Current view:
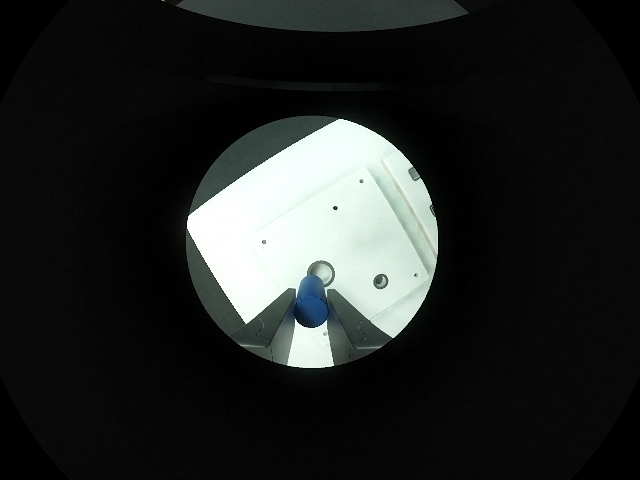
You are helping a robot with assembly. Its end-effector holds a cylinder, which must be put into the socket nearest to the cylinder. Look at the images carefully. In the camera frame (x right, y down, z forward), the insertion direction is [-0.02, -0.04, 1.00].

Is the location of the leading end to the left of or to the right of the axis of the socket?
Left

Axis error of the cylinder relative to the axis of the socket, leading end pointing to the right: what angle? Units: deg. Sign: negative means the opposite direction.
0

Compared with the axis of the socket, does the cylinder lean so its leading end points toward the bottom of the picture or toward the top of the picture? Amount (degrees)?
1° up

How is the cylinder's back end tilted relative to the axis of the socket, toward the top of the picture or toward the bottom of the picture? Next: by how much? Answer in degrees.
1° down

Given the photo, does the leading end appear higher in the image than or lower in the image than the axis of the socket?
Lower

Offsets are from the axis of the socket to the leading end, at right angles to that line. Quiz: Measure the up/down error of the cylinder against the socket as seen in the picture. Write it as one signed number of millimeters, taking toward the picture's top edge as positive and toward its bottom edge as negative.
-2 mm

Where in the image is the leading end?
(311, 286)

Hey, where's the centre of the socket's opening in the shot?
(320, 274)

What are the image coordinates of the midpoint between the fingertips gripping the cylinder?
(308, 297)

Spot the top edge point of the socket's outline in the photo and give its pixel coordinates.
(320, 263)

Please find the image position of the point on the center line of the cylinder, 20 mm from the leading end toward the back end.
(311, 295)

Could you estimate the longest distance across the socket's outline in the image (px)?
22

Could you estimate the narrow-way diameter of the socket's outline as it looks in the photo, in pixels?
21

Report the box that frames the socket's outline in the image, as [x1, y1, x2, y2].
[310, 263, 331, 284]

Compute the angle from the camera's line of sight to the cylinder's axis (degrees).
14

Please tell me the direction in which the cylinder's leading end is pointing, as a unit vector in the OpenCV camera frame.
[-0.03, -0.05, 1.00]

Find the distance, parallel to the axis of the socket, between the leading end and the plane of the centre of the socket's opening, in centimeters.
Hard to tell from nearly end-on: about 1.8 to 3.8 cm. A side view would settle it.

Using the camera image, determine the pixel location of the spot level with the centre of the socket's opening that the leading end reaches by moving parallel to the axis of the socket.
(312, 277)
